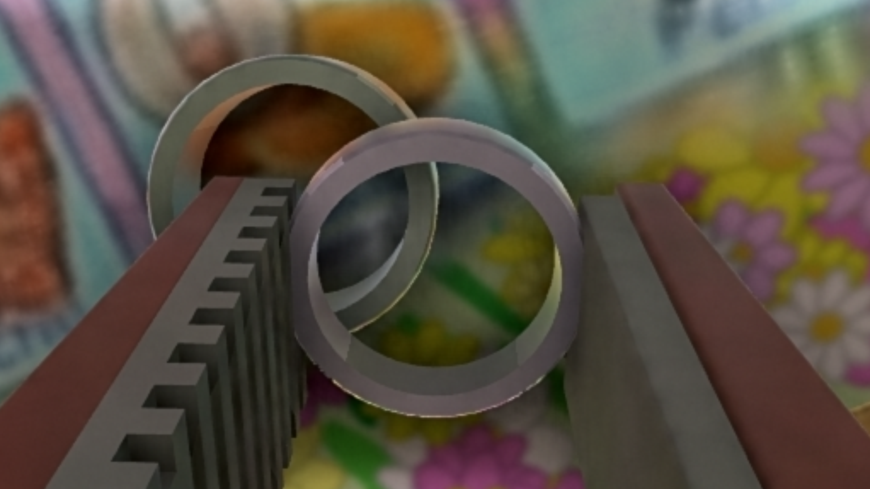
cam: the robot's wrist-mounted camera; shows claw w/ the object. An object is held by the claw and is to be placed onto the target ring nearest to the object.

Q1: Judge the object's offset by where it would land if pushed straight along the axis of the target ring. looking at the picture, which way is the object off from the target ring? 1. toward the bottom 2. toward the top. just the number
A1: 1
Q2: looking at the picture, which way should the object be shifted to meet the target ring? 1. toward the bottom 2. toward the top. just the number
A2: 2
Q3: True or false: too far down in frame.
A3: True
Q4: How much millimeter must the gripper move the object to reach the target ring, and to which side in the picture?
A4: 12 mm to the left
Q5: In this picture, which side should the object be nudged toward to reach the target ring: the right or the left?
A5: It should be nudged toward the left.
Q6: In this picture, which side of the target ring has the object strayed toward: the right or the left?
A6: It has strayed toward the right.
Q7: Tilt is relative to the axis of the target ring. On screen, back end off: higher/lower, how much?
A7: Lower, 9°
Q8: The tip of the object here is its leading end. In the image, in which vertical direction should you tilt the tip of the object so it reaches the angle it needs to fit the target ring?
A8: Down
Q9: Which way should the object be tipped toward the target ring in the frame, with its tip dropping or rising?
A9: dropping
